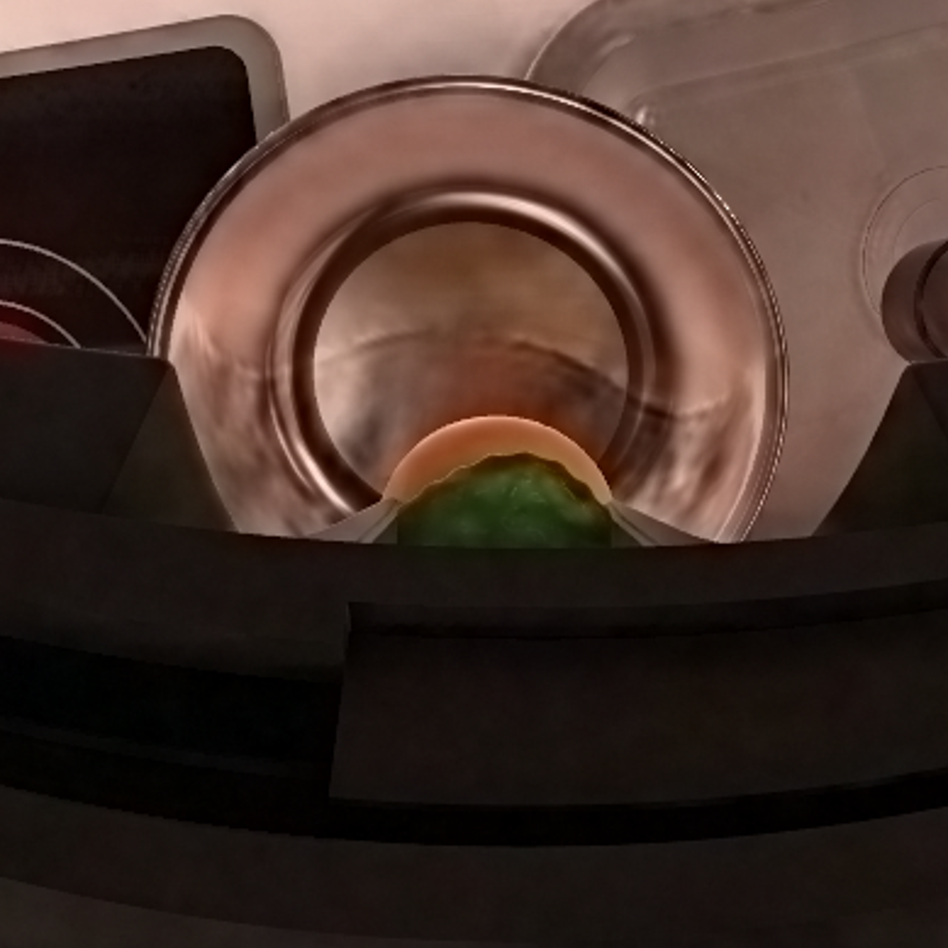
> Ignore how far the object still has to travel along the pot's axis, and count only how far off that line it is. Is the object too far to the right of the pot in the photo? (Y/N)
Y

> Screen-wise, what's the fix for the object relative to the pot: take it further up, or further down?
Take it further up on the screen.
